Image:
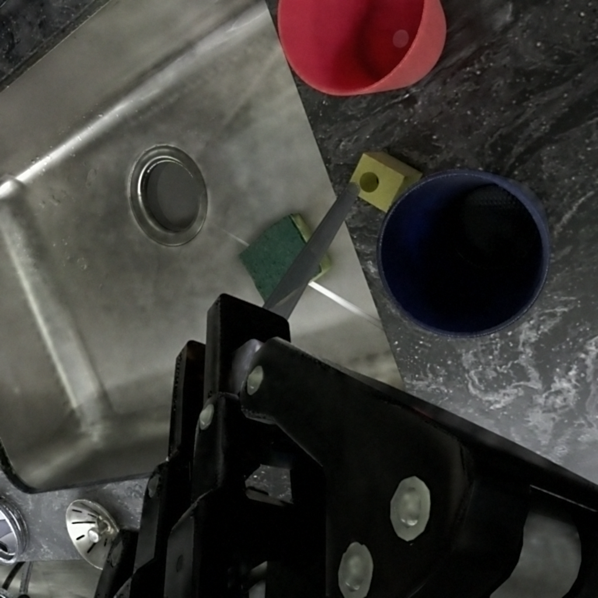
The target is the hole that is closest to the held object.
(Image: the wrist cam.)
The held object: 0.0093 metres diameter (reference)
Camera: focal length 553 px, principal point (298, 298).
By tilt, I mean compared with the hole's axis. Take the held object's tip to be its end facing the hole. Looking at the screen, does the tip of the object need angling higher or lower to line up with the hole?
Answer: Lower

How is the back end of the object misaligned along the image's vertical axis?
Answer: Tilted down

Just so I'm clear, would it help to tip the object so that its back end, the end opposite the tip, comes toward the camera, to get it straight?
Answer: No

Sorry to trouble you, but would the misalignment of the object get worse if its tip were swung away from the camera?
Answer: Yes

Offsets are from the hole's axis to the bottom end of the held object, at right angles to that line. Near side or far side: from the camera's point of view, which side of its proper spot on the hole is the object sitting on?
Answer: Far side

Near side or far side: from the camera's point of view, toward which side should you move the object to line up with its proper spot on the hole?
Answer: Near side

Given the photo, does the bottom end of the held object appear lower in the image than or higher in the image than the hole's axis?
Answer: Lower

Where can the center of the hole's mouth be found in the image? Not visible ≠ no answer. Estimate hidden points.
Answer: (369, 182)

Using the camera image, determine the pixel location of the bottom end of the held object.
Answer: (352, 189)

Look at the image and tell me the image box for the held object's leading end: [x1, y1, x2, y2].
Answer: [344, 181, 360, 197]

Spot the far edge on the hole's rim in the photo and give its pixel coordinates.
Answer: (359, 183)

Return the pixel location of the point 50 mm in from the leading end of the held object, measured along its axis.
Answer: (339, 211)

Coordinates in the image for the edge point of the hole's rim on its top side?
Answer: (367, 171)

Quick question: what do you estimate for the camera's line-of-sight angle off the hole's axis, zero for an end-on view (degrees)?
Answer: 21 degrees

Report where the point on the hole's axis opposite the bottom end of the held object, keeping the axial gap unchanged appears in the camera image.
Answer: (367, 182)

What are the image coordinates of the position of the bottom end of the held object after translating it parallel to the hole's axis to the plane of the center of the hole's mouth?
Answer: (353, 189)

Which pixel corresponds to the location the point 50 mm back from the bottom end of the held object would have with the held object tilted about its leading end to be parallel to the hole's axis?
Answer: (316, 196)
